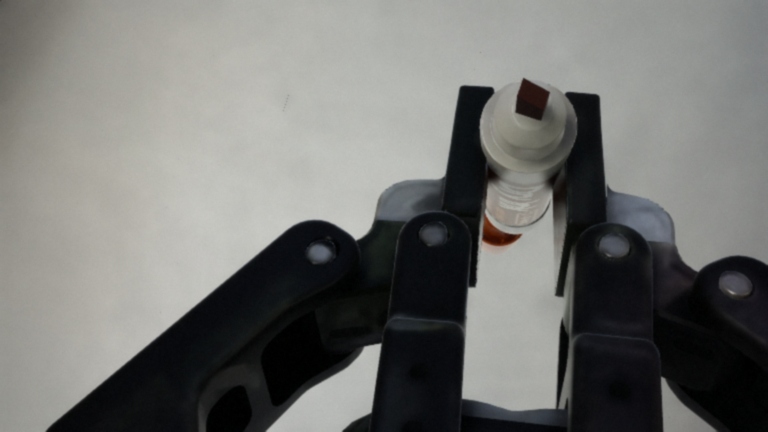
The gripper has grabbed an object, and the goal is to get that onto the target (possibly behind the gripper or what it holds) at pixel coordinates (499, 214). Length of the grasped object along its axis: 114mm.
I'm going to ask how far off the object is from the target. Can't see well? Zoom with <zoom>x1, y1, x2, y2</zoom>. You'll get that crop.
<zoom>460, 140, 570, 250</zoom>
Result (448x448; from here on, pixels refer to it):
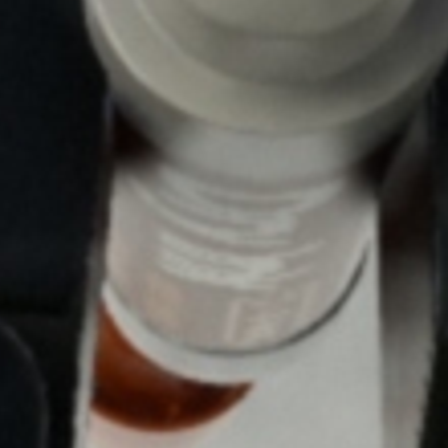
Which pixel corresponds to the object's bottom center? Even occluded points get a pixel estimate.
(225, 256)
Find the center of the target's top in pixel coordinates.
(161, 302)
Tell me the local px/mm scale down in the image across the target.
12.7
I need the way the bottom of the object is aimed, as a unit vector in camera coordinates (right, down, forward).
[0.13, 0.13, 0.98]
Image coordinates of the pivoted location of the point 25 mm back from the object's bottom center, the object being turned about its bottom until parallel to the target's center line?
(250, 161)
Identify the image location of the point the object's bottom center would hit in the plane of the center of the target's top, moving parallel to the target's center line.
(206, 329)
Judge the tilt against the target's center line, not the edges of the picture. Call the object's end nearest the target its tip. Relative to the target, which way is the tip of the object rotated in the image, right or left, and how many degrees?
Right, 2 degrees
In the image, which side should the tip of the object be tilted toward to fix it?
Left
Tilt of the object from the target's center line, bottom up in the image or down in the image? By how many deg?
5° up
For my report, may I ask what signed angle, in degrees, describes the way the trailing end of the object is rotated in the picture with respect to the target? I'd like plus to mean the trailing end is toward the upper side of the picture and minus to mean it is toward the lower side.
-5°
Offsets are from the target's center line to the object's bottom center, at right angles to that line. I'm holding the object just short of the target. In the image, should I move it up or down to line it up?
up
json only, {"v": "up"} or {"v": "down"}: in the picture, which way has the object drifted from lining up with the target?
{"v": "down"}
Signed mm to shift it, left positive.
3.4 mm
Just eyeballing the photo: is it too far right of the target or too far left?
It's too far right.
